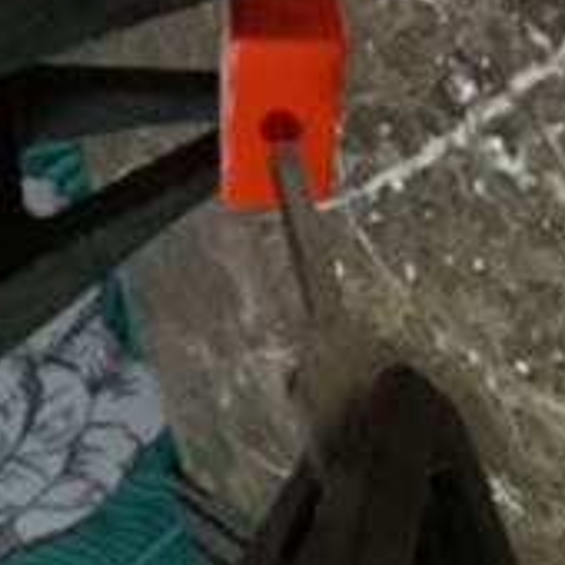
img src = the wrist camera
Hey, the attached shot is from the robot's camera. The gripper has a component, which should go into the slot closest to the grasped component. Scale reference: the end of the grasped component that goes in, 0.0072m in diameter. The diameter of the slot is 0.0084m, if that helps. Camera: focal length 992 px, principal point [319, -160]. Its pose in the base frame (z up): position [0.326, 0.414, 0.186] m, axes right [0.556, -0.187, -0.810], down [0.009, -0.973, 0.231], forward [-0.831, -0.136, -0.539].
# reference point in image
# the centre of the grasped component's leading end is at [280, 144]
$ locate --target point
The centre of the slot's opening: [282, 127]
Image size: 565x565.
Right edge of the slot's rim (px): [305, 125]
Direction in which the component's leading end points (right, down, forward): [-0.26, -0.66, 0.71]
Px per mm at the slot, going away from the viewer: 4.3
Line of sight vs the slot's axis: 43 degrees
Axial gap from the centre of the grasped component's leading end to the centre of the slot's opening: 9.8 mm
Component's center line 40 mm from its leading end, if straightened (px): [297, 367]
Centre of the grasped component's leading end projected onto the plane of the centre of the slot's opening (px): [277, 103]

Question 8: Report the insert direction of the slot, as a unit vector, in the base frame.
[-0.79, 0.33, -0.51]

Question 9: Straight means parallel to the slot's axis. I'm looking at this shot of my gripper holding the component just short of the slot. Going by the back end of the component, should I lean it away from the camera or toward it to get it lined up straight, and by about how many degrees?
Toward the camera, 16°

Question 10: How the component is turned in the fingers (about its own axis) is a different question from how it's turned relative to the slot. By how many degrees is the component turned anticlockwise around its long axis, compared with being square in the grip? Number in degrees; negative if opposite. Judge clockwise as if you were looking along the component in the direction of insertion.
1

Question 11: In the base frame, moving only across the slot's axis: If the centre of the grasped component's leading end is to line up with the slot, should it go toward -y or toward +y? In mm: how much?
-y, 5.3 mm

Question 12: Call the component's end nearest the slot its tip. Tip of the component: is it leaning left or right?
Left.

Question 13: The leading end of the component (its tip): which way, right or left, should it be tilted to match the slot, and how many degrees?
Right, 10°

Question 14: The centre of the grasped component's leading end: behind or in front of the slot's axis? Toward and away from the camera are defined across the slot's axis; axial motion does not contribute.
In front

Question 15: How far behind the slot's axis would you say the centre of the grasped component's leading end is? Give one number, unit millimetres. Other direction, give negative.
-5.6
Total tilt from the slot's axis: 19 degrees
